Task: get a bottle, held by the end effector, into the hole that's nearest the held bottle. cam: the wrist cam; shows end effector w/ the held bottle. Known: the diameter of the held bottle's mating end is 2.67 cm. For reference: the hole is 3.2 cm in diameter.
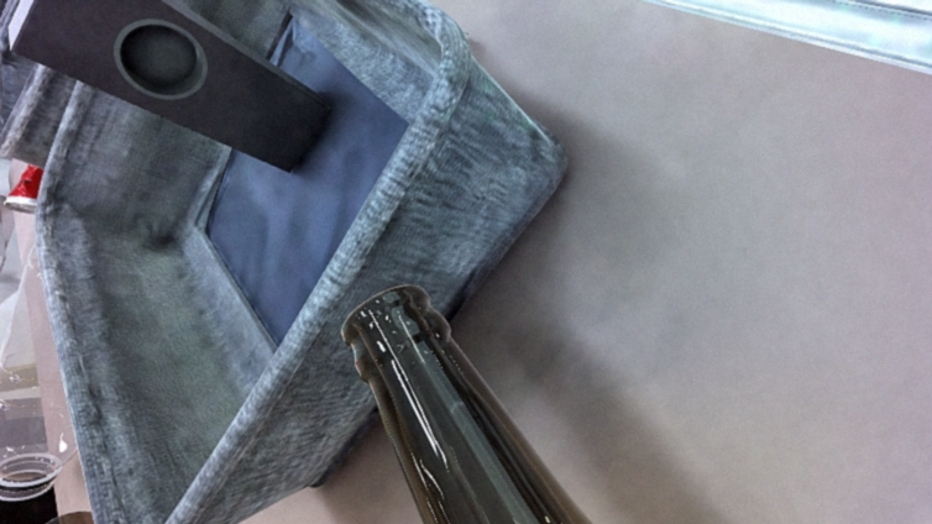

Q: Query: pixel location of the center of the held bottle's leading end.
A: [382, 309]
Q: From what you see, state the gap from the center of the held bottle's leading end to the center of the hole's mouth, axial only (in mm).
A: 178.1 mm
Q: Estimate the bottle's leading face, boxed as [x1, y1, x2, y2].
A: [338, 281, 422, 335]
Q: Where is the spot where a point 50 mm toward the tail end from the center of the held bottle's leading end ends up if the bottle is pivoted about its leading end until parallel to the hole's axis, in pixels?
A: [491, 468]
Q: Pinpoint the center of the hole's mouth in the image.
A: [163, 61]
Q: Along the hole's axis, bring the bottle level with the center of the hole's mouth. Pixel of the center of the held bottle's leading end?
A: [209, 56]
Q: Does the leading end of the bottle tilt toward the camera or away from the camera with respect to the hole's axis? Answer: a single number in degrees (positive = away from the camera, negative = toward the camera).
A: -12.5
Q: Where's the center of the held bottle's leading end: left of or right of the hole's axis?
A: Right
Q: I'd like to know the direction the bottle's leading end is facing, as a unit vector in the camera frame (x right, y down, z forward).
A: [-0.52, -0.78, 0.33]
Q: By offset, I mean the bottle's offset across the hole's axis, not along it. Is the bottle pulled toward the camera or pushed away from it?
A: pushed
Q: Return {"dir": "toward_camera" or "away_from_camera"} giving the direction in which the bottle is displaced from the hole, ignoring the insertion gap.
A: {"dir": "away_from_camera"}
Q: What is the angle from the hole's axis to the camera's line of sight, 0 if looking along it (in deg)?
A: 21.8°
